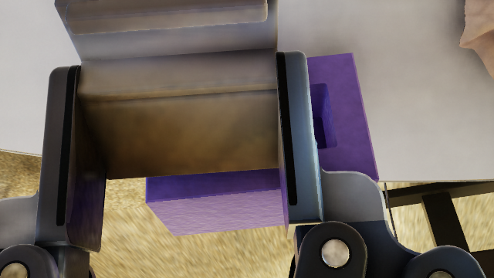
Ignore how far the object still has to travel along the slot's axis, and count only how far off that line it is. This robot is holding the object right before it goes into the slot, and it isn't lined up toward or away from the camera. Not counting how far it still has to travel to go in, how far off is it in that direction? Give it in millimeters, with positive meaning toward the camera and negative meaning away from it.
+6.6 mm
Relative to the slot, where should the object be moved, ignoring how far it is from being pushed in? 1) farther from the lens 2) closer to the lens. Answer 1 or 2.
1
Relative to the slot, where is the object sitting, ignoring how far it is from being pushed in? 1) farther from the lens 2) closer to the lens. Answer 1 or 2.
2
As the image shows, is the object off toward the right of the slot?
No
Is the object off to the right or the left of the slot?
It's off to the left.
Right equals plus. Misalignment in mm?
-16.9 mm
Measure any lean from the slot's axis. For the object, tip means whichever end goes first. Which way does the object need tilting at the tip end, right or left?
Right
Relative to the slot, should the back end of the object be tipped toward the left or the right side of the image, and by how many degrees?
Toward the left side, 4 degrees
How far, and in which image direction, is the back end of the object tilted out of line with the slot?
4° to the right
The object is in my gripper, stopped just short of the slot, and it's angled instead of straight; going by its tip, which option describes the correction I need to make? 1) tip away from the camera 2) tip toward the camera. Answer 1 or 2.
1
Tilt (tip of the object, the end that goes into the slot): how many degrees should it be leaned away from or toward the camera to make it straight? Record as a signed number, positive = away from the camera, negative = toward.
7°
